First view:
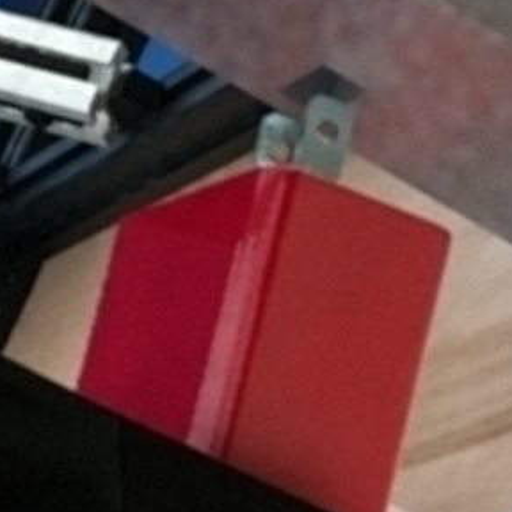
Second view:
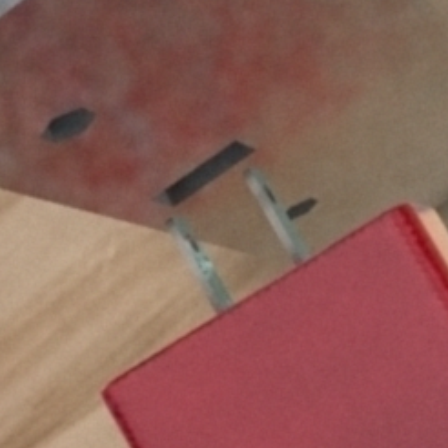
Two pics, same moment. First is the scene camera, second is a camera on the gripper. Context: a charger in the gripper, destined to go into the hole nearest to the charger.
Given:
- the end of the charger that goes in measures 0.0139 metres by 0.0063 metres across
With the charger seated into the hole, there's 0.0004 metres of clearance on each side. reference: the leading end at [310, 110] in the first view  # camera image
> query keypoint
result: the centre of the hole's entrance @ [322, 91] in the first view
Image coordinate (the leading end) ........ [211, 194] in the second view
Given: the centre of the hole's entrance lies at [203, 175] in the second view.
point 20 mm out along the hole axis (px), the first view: [264, 223]
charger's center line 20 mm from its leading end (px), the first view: [273, 254]
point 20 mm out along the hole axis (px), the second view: [269, 299]
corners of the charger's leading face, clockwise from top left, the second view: [162, 220], [247, 165], [260, 168], [177, 221]
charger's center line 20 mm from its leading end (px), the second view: [285, 321]
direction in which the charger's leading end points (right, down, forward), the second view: [-0.50, -0.86, 0.12]
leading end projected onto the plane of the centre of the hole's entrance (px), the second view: [201, 174]
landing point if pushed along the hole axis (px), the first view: [319, 89]

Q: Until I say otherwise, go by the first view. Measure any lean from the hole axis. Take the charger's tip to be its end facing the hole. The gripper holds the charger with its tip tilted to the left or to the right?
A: The tip is tilted to the left.

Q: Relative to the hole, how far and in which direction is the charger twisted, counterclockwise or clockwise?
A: It's twisted 4° clockwise.

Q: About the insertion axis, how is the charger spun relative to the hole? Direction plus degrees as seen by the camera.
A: CW 4°

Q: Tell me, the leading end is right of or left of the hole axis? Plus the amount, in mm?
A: left, 0.5 mm

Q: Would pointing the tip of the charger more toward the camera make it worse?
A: Yes

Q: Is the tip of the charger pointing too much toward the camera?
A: Yes
